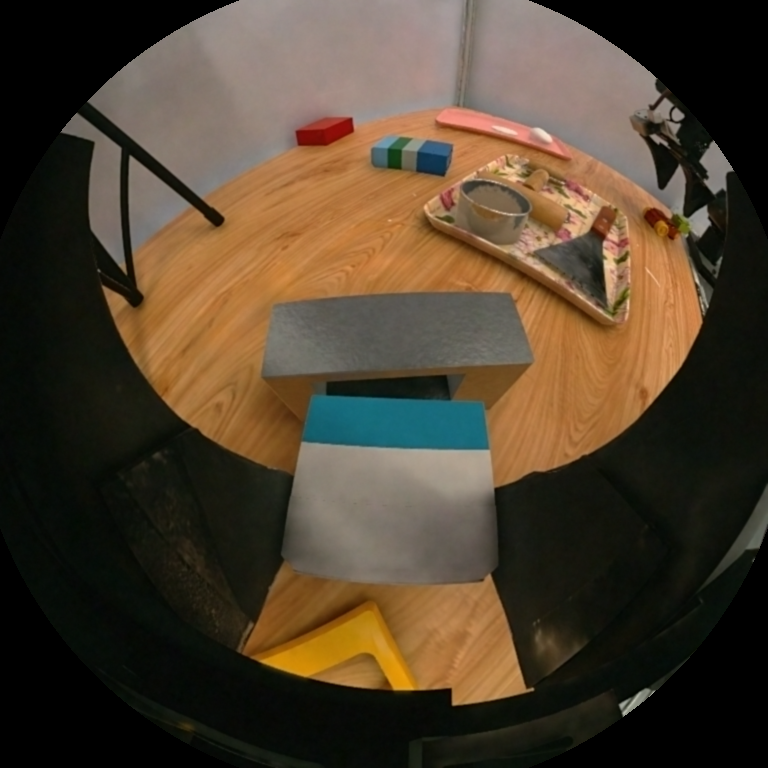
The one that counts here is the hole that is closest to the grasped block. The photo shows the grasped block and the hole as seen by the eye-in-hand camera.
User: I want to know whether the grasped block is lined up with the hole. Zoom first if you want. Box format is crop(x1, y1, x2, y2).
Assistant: crop(250, 300, 570, 620)
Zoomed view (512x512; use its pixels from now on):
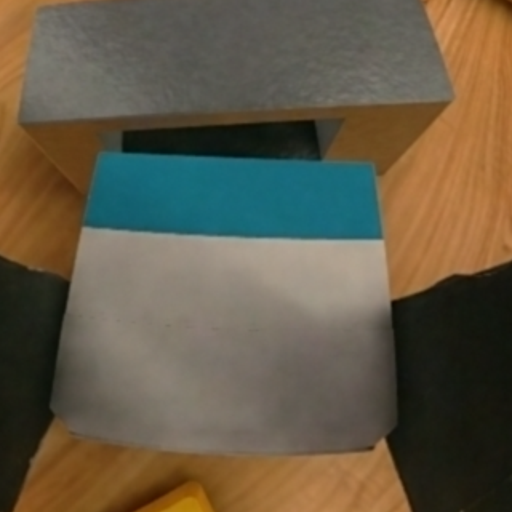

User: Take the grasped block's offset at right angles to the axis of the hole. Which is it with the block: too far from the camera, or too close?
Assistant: Too close to the camera, 10 mm.

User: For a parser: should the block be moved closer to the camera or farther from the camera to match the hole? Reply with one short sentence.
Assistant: It should be moved farther from the camera.

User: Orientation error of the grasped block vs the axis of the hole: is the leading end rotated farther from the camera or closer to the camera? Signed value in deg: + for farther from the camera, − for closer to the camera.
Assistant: +12

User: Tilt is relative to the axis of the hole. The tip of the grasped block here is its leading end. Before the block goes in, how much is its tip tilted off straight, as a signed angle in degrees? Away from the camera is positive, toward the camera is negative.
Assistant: +12°

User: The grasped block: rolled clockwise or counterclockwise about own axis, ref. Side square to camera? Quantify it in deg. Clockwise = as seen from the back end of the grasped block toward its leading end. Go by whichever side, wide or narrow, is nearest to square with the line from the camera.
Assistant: 0 degrees

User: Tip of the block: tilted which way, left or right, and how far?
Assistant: 6° to the right

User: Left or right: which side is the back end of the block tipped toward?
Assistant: Left
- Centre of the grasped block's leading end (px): (234, 192)
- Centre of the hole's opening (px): (221, 149)
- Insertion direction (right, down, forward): [-0.06, -0.91, 0.41]
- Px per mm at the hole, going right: 3.5
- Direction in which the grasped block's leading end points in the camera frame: [0.06, -0.81, 0.59]
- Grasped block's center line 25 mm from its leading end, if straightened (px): (242, 291)
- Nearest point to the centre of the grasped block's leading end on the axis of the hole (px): (225, 203)
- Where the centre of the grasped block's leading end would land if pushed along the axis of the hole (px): (230, 134)
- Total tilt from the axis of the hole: 14 degrees
